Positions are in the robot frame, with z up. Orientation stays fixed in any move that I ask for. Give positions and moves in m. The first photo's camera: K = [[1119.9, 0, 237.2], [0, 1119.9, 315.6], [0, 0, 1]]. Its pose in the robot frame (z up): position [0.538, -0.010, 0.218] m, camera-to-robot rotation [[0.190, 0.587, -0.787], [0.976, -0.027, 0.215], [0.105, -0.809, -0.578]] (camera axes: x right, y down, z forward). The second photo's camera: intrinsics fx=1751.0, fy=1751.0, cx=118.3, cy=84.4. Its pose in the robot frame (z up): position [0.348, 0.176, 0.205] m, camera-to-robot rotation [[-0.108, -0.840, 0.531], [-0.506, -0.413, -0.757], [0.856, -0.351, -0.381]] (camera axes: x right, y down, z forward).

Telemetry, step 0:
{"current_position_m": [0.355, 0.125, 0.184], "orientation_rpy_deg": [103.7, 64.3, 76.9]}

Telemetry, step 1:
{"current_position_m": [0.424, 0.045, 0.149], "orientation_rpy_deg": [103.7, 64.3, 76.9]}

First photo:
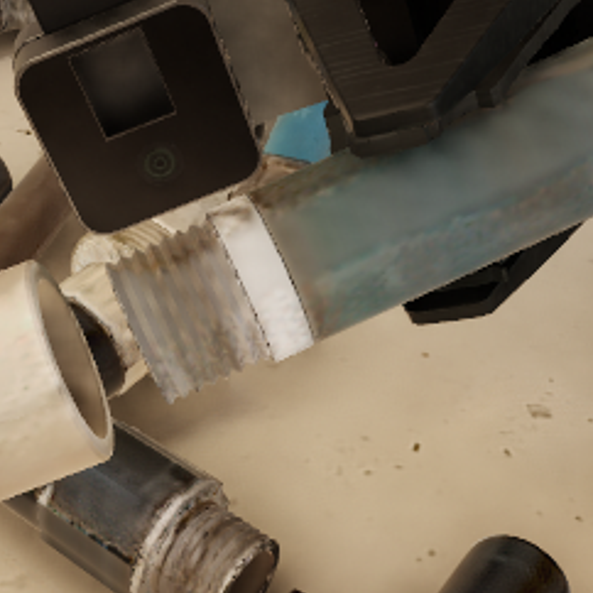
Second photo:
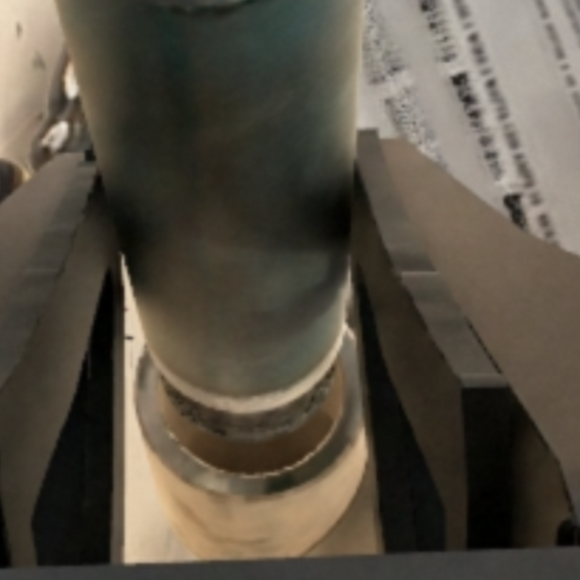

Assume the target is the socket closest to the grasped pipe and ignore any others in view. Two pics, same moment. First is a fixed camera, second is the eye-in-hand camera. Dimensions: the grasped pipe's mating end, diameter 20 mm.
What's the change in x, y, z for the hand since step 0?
[0.069, -0.080, -0.035]
